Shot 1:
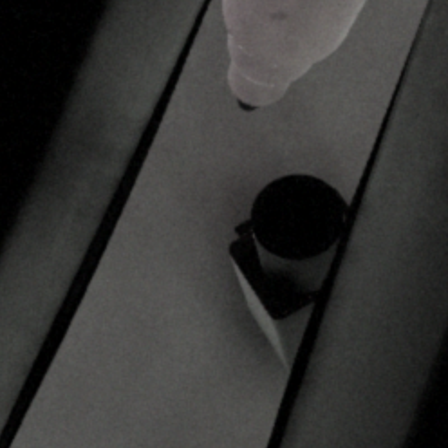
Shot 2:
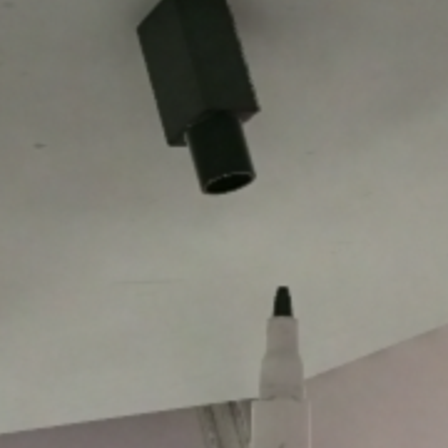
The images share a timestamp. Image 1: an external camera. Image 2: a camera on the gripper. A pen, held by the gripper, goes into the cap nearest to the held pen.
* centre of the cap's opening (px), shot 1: (296, 215)
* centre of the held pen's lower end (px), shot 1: (247, 102)
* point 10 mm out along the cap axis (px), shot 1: (288, 174)
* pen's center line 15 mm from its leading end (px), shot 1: (278, 28)
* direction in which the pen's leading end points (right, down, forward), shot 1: [0.00, 0.31, 0.95]
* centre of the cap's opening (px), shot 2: (228, 183)
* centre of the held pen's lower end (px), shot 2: (283, 286)
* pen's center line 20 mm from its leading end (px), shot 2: (281, 413)
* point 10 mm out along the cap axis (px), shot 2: (245, 241)
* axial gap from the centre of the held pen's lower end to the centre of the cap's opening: 18.0 mm
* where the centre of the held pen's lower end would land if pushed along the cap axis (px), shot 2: (252, 181)
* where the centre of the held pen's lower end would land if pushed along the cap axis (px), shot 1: (268, 185)

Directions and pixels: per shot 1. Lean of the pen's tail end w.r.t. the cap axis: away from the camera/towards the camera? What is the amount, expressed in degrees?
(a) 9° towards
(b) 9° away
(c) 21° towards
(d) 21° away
a

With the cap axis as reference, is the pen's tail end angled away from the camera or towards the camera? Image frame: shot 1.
towards

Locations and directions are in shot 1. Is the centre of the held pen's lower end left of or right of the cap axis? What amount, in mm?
left, 2.1 mm

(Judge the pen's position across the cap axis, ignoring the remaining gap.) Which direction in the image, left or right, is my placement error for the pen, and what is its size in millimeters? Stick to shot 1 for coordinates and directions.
Left, 2.1 mm

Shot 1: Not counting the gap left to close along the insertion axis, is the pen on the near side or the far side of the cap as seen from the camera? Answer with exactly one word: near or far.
far

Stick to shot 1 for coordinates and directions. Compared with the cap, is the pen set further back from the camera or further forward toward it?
Further back

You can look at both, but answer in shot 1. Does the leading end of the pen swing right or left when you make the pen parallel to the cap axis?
right

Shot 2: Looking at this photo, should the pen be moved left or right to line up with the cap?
It should be moved left.

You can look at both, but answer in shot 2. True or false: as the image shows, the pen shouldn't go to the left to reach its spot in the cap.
False
